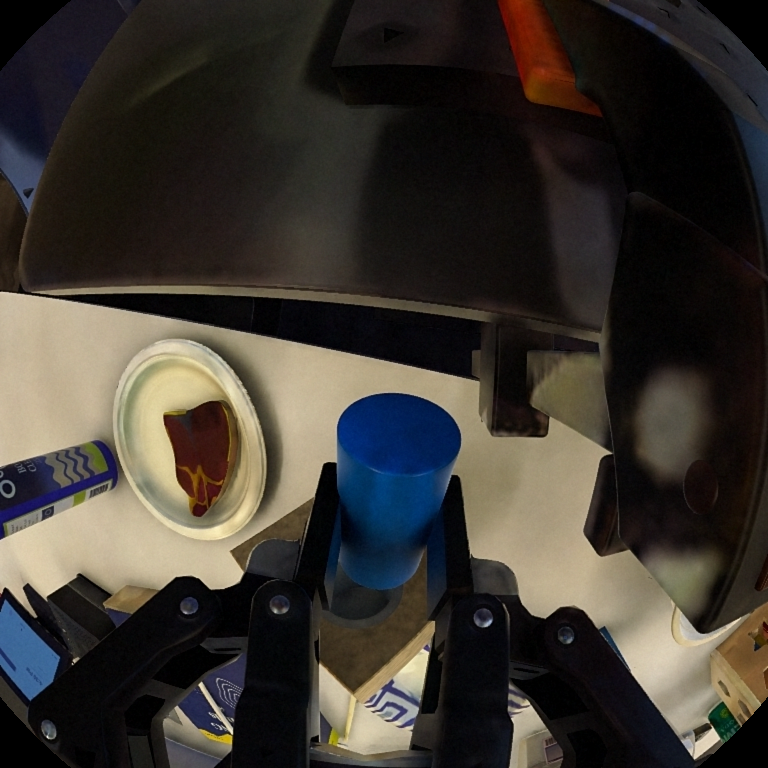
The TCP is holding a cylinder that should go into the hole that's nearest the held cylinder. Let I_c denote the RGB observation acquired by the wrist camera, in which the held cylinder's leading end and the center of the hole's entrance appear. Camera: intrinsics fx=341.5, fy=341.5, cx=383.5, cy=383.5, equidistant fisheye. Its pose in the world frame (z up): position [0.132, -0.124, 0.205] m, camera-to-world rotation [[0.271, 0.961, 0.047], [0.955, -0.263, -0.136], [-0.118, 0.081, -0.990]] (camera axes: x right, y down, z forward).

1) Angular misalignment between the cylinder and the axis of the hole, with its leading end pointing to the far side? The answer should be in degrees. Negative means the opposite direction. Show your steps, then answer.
Leading end at (379, 553)
50 mm back along its center line: (394, 457)
If it were straight, that would be at (373, 453)
The difference has a component of 6.0 px to the near side
At about 2.76 px/mm, that's 6.0 / 2.76 = 2.2 mm
Its rear end leans asin(2.2 / 50) = 3° that way, so its leading end points to the far side
=> 3
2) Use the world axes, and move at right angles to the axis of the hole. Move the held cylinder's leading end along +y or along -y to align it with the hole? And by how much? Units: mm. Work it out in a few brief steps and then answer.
Move right ≈ -10.6 mm, along [0.19, 0.95, -0.23]
Move to the far side ≈ -0.1 mm, along [-0.49, -0.11, -0.86]
y: -10.6 × 0.95 + -0.1 × -0.11 = -10.1 mm
=> 10.1 mm -y
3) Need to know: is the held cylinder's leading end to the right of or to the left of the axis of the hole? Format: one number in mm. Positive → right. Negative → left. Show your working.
Leading end at (379, 553), hole at (355, 585)
Gap along the axis ≈ 24.5 mm
Pushed straight in, it lands at (381, 582)
Its miss has a component of 26.0 px right
Scale that way ≈ 2.45 px/mm
Offset = 26.0 / 2.45 = 10.6 mm
=> 10.6
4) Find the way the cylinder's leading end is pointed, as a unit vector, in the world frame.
[0.80, -0.37, -0.46]
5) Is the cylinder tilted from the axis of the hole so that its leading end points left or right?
left
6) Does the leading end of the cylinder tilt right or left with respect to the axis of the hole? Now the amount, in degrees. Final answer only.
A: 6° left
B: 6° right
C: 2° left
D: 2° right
A
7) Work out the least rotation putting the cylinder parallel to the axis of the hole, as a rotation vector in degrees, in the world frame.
[2, -2, 5]
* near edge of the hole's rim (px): (359, 619)
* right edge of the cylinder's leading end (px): (419, 549)
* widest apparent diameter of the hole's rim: 76 px
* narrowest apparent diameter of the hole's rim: 65 px
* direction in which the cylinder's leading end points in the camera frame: [-0.08, 0.83, 0.54]
